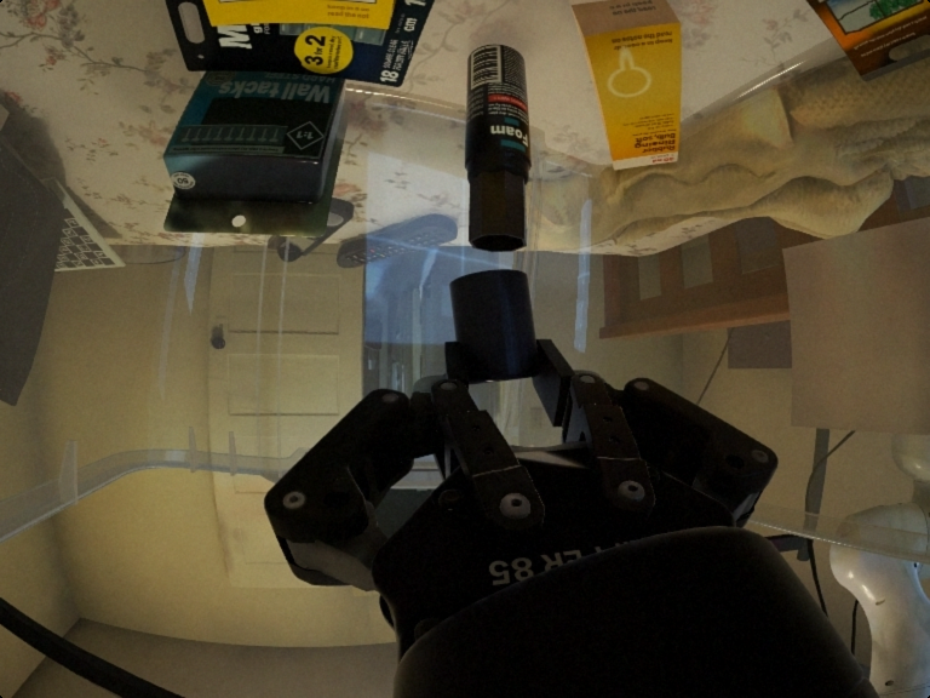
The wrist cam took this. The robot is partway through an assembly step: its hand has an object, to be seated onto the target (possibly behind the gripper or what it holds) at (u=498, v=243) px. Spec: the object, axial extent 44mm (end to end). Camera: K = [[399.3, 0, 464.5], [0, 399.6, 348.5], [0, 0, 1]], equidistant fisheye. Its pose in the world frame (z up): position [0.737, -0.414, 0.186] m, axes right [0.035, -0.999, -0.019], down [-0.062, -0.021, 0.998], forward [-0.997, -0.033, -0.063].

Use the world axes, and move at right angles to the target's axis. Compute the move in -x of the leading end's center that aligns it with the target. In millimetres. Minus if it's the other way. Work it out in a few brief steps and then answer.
Move right ≈ 4.5 mm, along [0.10, -0.99, 0.00]
Move away from the camera ≈ 13.9 mm, along [-0.99, -0.10, 0.00]
x: 4.5 × 0.1 + 13.9 × -0.99 = -13.3 mm
=> 13.3

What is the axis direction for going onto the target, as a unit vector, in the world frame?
[0.00, 0.00, -1.00]

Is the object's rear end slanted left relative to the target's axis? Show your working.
Leading end at (488, 280)
30 mm back along its center line: (497, 348)
If it were straight, that would be at (487, 349)
The difference has a component of 9.6 px right
At about 2.33 px/mm, that's 9.6 / 2.33 = 4.1 mm
Its rear end leans asin(4.1 / 30) = 8° that way, so its leading end points left
=> No

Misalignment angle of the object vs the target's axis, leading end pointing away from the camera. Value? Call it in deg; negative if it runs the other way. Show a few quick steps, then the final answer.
If it were straight, the object would be seen about 77° from end-on
It's seen about 76° from end-on
Its rear end leans 77 - 76 = 1° toward the camera, so its leading end points away from the camera
=> 1

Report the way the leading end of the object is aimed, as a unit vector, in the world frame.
[-0.03, 0.14, -0.99]

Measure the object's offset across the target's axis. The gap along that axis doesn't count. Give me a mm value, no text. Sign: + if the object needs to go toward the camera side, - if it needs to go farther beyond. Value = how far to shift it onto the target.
-13.9

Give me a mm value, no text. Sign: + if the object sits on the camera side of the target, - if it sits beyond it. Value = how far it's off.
13.9
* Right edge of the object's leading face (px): (527, 276)
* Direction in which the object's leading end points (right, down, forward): [-0.12, -0.99, 0.08]
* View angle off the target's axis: 71 degrees
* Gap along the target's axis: 22.1 mm
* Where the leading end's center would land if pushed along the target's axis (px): (488, 233)
